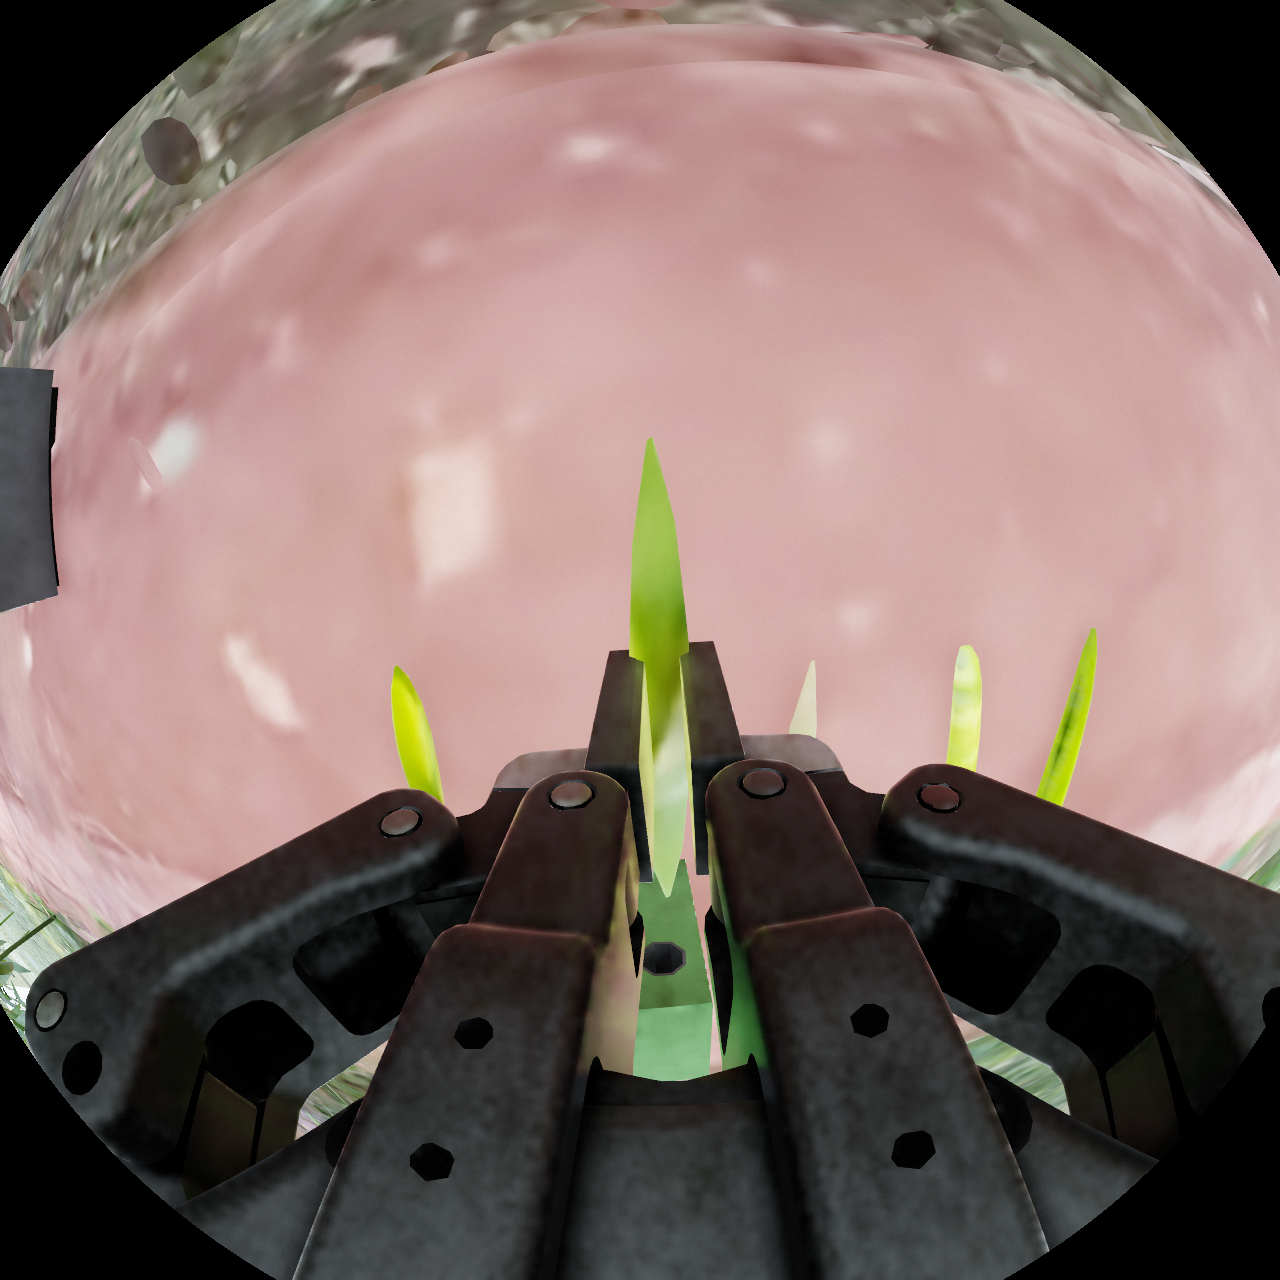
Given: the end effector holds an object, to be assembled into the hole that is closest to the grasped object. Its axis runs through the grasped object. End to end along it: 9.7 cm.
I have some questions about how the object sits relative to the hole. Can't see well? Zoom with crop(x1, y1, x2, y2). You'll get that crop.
crop(500, 730, 830, 1060)
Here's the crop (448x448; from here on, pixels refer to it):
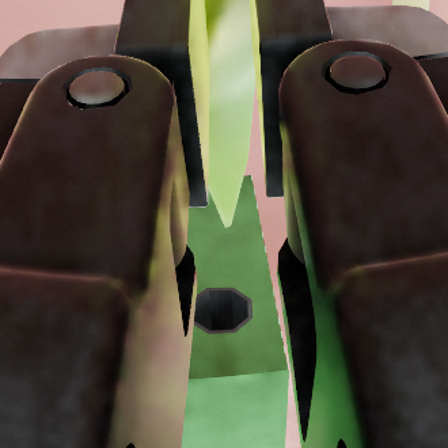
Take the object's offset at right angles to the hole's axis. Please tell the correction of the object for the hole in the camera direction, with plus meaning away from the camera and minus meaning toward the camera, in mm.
+3.5 mm
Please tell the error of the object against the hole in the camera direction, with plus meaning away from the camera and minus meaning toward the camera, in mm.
-3.5 mm
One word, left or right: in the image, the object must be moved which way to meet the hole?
left
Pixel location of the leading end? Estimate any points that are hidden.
(227, 226)
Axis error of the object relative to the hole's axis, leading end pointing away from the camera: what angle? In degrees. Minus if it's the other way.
1.8
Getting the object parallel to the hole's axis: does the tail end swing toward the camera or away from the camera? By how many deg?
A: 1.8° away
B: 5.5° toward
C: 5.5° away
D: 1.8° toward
A
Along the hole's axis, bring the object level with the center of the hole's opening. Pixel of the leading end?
(232, 322)
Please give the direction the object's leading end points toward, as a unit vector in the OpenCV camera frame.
[0.05, 0.96, 0.28]
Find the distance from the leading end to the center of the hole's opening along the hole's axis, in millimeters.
27.4
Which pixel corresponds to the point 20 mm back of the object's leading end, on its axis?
(224, 137)
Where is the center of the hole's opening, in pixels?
(219, 309)
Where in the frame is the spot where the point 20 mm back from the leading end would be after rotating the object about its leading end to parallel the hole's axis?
(222, 135)
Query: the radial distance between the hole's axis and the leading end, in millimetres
4.2
